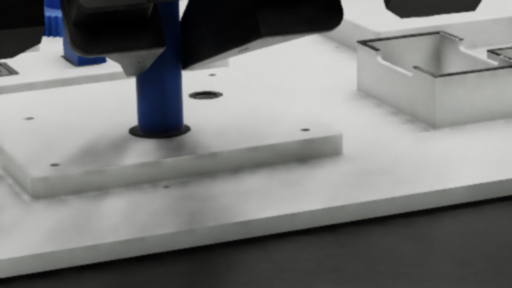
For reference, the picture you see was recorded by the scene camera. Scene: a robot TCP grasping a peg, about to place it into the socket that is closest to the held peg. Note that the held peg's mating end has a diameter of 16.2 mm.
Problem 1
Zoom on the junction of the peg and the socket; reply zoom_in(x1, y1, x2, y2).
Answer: zoom_in(100, 40, 210, 150)
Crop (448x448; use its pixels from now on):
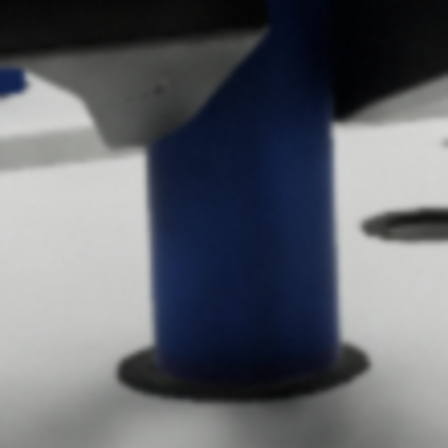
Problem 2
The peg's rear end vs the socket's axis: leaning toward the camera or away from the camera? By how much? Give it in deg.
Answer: 0 degrees
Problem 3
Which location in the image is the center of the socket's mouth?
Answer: (244, 367)
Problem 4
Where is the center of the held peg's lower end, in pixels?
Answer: (248, 363)
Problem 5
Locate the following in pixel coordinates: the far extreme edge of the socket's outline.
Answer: (242, 340)
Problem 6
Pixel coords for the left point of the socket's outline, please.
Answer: (144, 371)
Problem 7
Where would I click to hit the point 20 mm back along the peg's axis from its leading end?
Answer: (238, 139)
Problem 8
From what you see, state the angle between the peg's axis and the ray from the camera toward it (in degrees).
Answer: 74 degrees
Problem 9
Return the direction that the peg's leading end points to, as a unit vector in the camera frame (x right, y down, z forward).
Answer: [0.03, 0.96, 0.28]
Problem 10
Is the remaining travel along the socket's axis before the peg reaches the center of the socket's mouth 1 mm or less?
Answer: yes
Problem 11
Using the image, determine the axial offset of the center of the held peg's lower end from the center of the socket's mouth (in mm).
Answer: 0 mm
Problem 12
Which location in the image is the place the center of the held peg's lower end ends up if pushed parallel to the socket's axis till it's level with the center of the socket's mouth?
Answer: (248, 365)
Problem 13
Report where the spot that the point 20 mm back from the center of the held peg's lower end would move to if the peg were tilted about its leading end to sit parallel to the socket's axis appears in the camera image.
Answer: (237, 138)
